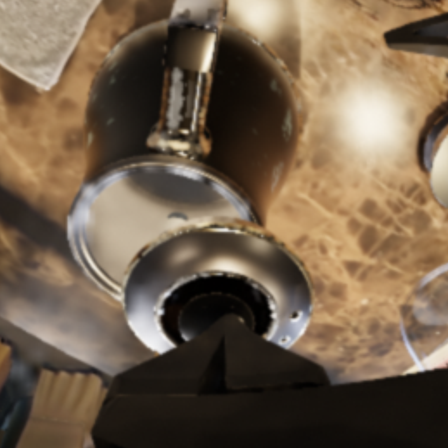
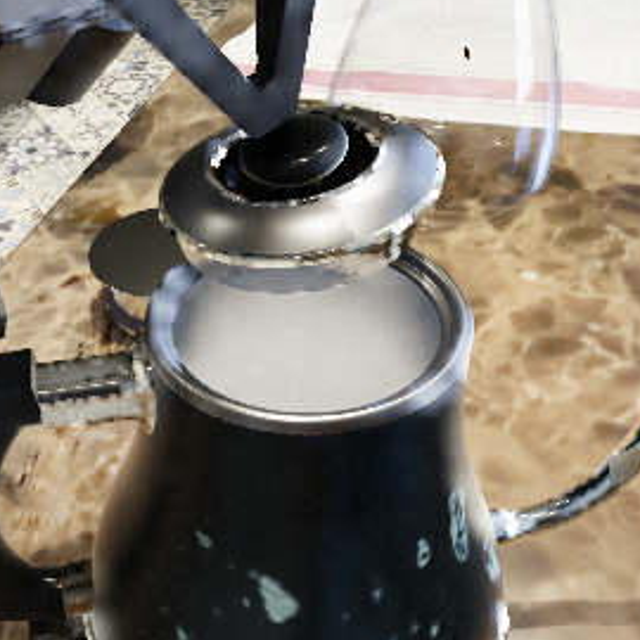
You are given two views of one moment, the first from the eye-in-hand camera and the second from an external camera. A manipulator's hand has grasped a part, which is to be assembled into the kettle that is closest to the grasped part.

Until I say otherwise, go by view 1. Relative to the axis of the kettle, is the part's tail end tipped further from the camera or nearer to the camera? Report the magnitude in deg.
nearer, 5.9°
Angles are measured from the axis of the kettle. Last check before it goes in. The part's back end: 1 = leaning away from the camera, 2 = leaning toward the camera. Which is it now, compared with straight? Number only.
2
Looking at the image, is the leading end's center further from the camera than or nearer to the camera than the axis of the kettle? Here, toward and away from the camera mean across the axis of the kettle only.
further
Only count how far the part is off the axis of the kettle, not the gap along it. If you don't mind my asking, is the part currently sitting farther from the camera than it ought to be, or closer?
farther
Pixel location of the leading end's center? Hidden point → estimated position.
[218, 285]
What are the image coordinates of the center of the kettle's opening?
[163, 250]
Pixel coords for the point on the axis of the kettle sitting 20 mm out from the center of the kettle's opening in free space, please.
[156, 281]
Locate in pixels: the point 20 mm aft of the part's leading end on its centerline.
[216, 317]
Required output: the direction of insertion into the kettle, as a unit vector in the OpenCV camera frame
[0.09, -0.59, 0.80]
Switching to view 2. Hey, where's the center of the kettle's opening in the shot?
[302, 310]
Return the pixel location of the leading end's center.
[297, 221]
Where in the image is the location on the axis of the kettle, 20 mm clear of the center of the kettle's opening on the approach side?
[305, 252]
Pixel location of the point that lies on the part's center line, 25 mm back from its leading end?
[292, 145]
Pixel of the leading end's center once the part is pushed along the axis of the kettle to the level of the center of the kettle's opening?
[295, 257]
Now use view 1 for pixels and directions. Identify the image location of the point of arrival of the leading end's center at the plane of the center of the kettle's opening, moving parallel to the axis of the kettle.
[219, 265]
